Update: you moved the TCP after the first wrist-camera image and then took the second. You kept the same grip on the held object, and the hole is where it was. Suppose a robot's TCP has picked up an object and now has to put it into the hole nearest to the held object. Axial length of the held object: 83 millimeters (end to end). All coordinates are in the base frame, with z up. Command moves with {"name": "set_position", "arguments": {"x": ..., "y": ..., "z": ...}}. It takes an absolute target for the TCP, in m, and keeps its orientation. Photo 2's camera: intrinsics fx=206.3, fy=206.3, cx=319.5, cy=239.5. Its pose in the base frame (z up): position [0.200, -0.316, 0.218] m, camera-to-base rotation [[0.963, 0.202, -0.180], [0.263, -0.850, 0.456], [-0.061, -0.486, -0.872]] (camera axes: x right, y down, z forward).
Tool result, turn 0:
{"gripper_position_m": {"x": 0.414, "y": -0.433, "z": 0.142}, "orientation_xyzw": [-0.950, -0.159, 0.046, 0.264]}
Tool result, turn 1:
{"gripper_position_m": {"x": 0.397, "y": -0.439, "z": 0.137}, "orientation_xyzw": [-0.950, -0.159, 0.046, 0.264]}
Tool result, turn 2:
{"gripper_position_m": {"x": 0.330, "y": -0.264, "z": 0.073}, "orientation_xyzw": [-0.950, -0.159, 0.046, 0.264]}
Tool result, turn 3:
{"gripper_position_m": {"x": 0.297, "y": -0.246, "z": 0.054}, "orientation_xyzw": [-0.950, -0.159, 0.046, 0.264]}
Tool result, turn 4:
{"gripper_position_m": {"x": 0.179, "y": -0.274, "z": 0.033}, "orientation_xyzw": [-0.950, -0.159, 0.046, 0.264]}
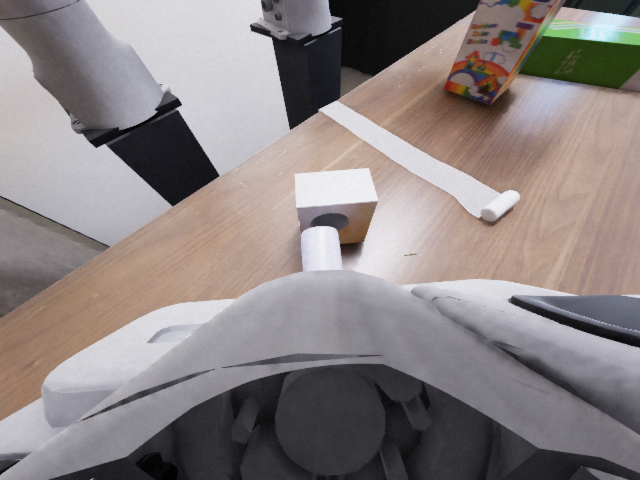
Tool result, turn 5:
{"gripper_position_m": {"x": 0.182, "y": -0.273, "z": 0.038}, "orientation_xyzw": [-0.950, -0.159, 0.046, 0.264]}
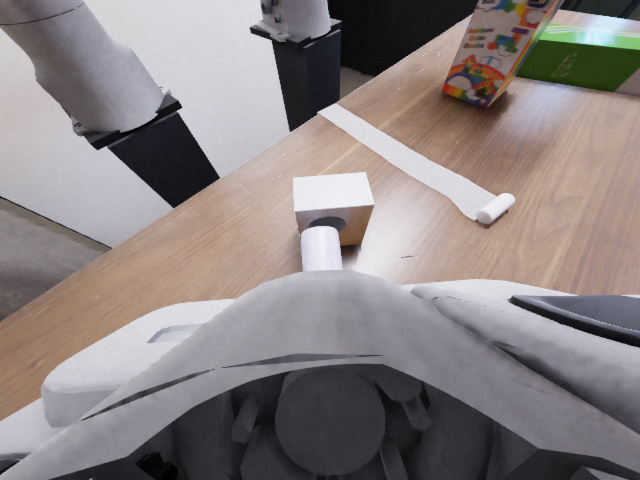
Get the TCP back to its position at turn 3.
{"name": "set_position", "arguments": {"x": 0.297, "y": -0.246, "z": 0.054}}
